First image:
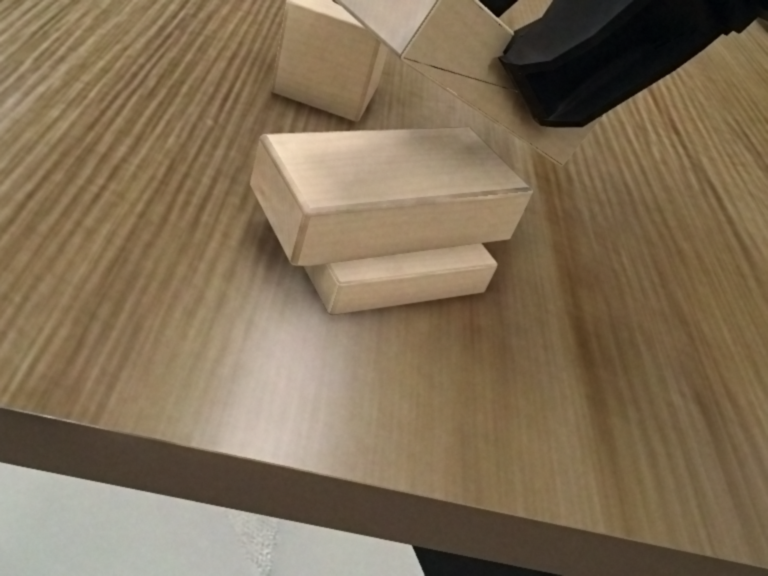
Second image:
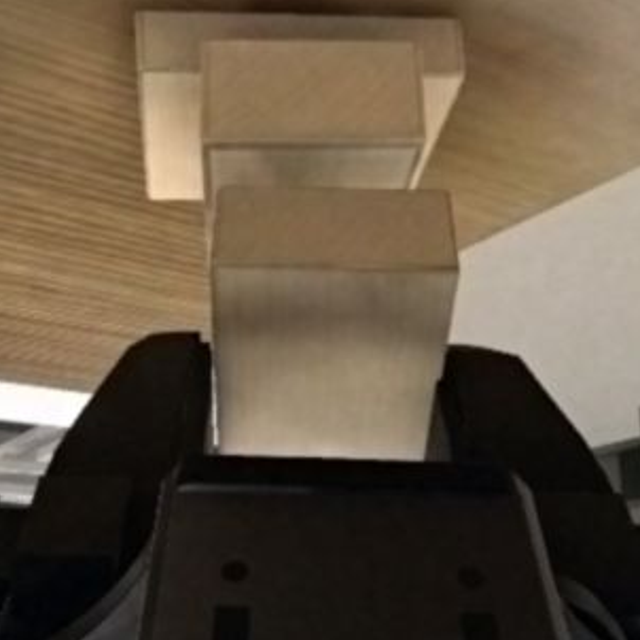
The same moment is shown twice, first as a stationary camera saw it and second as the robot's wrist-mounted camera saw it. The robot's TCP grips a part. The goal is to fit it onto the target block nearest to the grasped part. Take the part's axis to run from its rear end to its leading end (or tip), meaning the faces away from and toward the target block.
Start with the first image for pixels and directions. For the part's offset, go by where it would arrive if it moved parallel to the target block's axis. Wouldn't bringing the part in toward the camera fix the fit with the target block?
Yes
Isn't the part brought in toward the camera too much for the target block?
No
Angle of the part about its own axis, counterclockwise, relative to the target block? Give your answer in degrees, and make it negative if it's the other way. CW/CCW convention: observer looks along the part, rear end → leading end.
1
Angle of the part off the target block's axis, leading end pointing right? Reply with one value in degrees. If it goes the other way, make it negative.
-18
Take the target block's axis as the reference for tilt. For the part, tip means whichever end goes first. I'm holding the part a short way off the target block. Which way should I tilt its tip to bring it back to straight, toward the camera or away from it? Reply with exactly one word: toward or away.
away
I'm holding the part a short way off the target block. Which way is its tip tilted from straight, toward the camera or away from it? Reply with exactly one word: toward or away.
toward
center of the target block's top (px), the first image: (401, 162)
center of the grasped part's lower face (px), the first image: (453, 88)
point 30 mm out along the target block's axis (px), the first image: (441, 39)
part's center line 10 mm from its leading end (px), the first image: (482, 49)
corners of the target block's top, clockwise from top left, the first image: (254, 131), (471, 123), (536, 190), (308, 213)
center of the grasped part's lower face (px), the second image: (323, 352)
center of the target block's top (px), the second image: (301, 237)
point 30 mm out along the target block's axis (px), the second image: (307, 429)
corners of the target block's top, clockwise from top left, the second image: (198, 144), (429, 144), (375, 302), (210, 304)
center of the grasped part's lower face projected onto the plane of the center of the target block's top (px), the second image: (318, 223)
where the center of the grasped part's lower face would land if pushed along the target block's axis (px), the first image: (425, 166)
